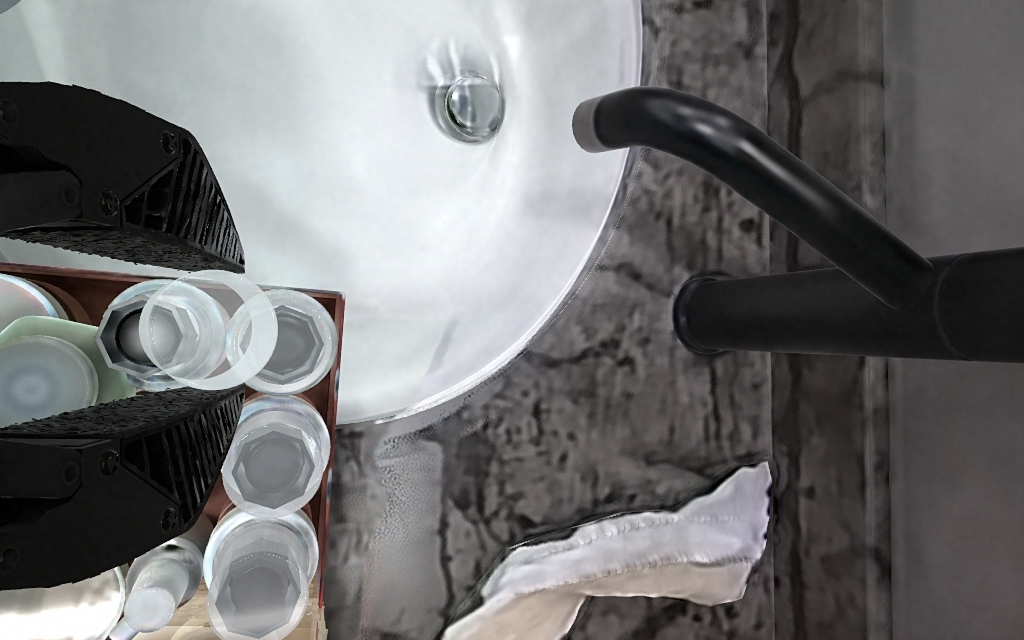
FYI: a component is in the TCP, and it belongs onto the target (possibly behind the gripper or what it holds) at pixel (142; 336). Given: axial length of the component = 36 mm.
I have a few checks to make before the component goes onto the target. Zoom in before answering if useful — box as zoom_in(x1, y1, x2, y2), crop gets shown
zoom_in(10, 140, 350, 480)
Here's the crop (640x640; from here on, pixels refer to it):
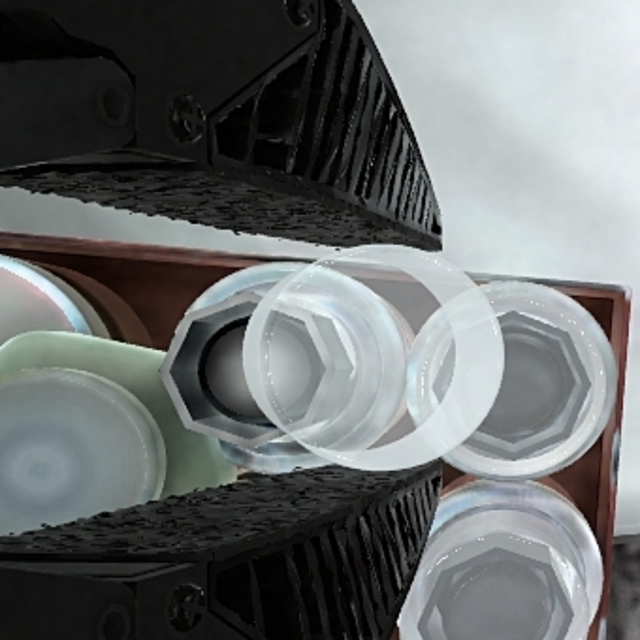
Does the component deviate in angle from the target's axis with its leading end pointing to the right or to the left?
left
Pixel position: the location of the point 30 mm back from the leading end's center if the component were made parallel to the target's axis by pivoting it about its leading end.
(326, 354)
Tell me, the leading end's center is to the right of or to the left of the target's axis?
right
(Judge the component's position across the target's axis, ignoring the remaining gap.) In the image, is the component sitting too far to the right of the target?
Yes
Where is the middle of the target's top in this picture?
(248, 370)
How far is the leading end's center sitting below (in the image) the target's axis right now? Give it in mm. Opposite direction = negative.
-3
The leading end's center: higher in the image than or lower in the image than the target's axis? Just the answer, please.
higher
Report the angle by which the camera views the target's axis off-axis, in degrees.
10.2°
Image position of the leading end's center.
(353, 354)
